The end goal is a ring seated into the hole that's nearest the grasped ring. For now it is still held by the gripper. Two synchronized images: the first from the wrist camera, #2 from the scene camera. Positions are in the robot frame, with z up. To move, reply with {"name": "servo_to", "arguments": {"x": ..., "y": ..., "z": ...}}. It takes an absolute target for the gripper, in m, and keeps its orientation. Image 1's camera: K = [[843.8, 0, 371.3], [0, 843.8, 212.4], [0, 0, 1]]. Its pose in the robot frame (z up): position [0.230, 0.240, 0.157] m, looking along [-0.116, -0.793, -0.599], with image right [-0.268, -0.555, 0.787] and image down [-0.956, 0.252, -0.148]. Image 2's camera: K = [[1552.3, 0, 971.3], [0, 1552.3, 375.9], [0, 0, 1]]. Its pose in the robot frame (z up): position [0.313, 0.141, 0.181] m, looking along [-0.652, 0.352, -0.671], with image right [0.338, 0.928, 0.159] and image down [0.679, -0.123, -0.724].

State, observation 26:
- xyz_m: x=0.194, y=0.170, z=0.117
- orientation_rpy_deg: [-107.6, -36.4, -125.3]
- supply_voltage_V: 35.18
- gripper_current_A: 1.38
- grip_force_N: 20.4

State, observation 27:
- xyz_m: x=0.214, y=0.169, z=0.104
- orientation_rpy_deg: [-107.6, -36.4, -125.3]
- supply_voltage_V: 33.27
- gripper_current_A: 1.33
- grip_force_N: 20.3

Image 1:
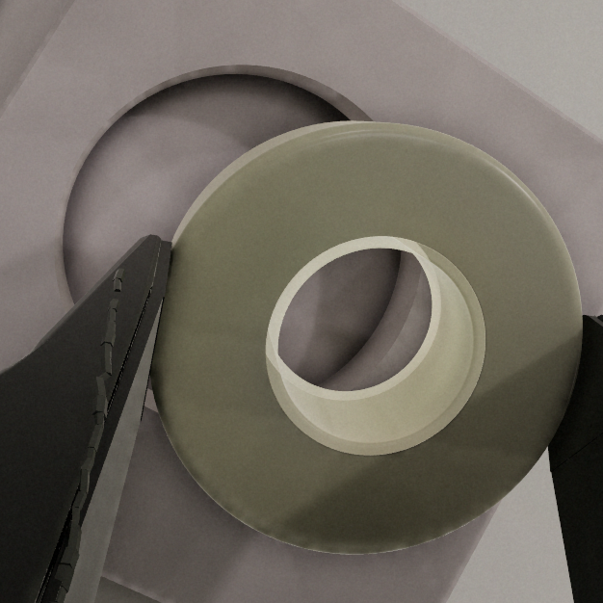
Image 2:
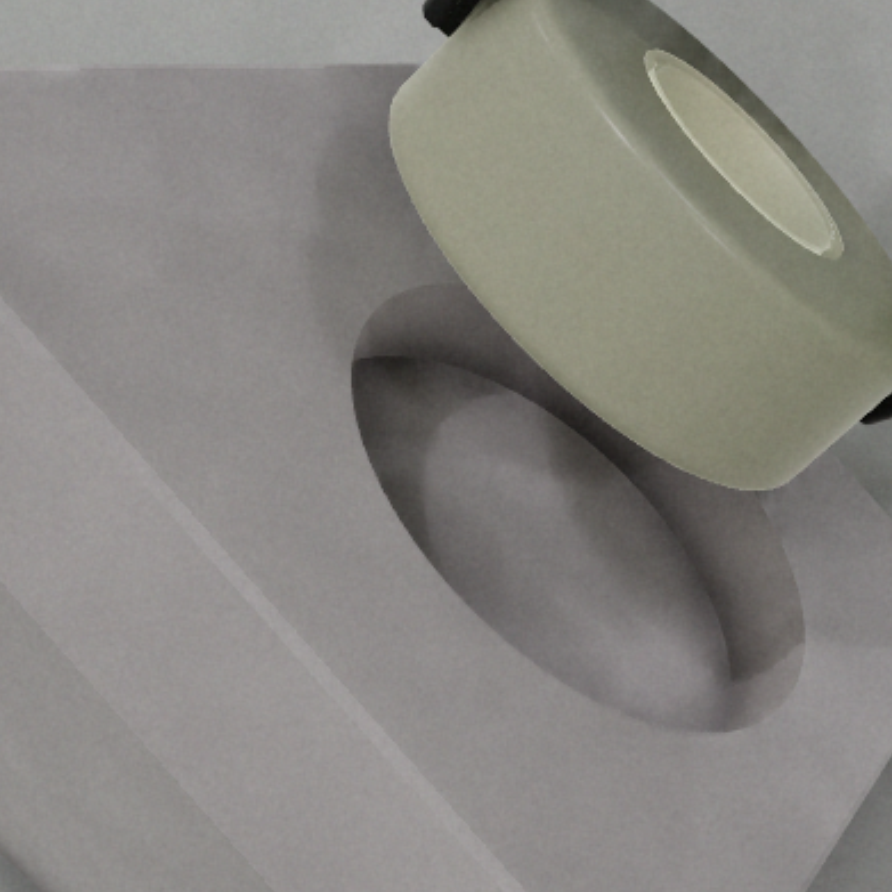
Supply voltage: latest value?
33.27 V
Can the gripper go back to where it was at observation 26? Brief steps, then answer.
Now at x=0.214, y=0.169, z=0.104
Move by x=-0.020, y=0.001, z=0.013
x: 0.214 - 0.020 = 0.194
y: 0.169 + 0.001 = 0.170
z: 0.104 + 0.013 = 0.117
Answer: {"name": "servo_to", "arguments": {"x": 0.194, "y": 0.170, "z": 0.117}}
